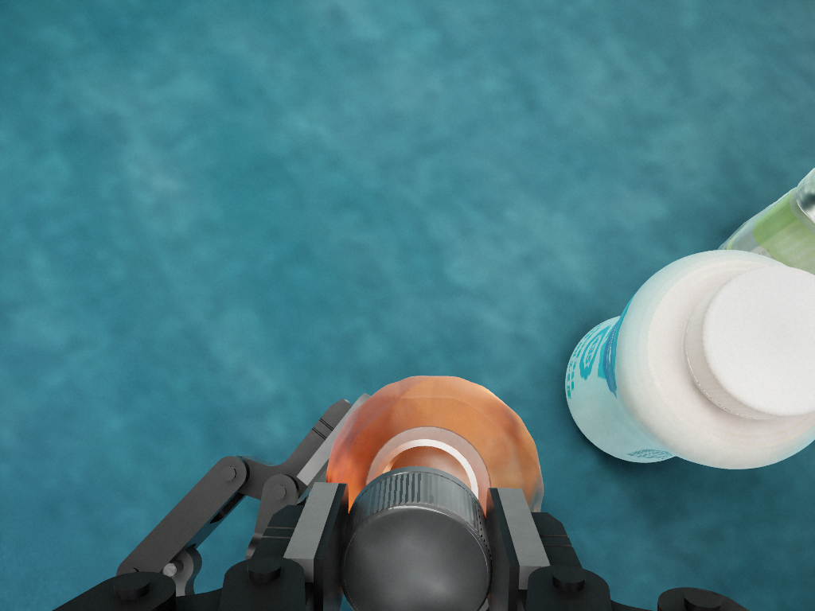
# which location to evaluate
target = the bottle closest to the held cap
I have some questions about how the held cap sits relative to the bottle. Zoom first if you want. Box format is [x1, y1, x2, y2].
[260, 291, 580, 611]
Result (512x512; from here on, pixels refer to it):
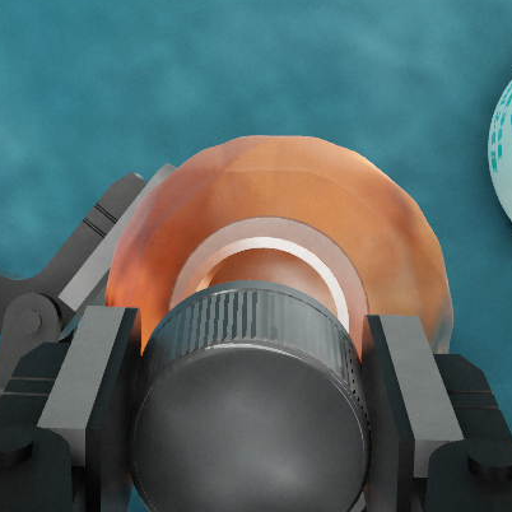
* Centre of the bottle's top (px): (263, 323)
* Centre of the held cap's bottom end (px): (250, 384)
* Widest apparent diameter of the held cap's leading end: 224 px
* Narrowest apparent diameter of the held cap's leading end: 204 px
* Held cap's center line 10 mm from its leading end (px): (249, 423)
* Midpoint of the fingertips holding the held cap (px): (249, 402)
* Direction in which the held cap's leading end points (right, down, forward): [0.02, -0.21, 0.98]
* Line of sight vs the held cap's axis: 28°
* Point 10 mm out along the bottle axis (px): (259, 328)

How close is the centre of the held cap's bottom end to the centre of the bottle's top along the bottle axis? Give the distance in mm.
Can't tell exactly from nearly end-on: roughly 12 to 32 mm. A look from the side would settle it.
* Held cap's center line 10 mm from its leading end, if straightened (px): (245, 392)
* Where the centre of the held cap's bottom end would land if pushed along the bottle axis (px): (256, 372)

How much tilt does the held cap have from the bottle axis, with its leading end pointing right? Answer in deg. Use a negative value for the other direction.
-2

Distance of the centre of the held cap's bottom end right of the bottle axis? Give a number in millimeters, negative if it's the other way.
-1.0

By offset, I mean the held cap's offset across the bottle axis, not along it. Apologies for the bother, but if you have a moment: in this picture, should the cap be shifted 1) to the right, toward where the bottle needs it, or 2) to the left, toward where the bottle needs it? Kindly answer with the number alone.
1

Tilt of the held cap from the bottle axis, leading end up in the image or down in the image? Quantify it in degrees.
22° up

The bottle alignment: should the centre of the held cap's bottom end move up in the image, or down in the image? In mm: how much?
6.9 mm up
